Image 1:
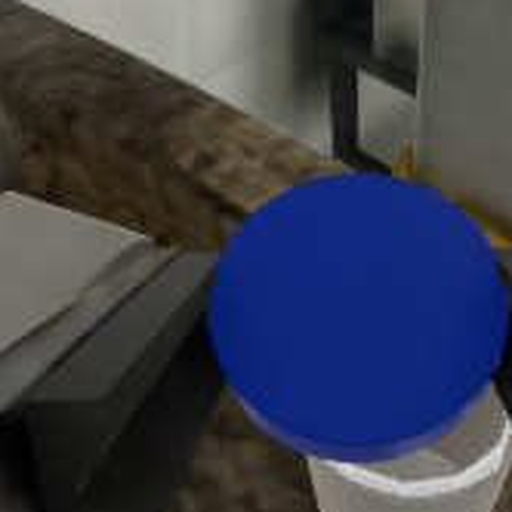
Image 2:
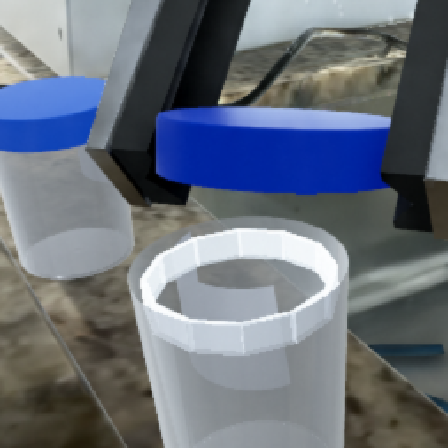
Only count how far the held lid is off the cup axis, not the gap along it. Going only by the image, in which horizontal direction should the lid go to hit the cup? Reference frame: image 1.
Rightward
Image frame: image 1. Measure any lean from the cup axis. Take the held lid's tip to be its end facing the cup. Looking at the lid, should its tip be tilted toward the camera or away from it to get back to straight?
toward
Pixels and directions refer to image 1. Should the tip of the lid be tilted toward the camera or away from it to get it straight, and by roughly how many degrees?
Toward the camera, 15.0°
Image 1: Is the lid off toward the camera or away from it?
toward
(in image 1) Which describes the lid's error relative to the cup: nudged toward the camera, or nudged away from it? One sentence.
It's nudged toward the camera.
